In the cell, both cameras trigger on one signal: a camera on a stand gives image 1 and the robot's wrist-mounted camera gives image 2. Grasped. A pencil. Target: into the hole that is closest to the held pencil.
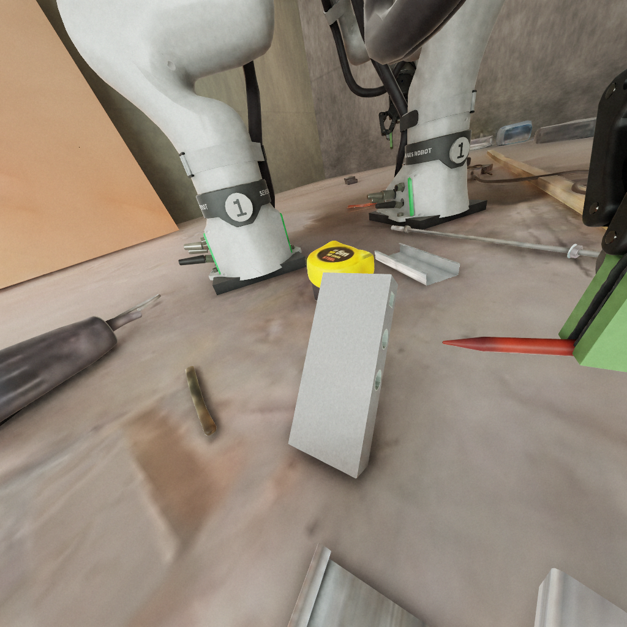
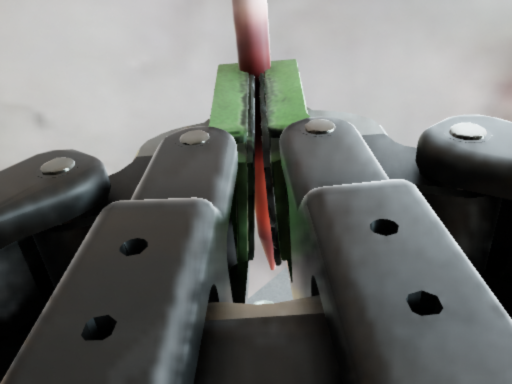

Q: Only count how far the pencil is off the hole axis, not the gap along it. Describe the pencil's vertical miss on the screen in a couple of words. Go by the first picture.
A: Too far up
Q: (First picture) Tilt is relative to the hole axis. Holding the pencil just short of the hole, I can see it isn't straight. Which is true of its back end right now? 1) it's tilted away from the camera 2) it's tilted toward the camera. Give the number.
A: 1
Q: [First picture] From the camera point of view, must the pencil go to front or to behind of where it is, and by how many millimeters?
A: To behind, 3 mm
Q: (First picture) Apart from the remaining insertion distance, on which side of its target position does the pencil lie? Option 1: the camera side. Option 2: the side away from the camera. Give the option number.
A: 1
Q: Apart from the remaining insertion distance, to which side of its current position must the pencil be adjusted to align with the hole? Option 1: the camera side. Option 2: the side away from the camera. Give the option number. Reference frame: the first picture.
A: 2
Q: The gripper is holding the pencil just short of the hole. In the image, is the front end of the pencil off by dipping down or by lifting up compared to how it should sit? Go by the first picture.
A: down
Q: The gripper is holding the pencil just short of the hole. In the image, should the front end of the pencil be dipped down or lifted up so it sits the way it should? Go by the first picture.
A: up
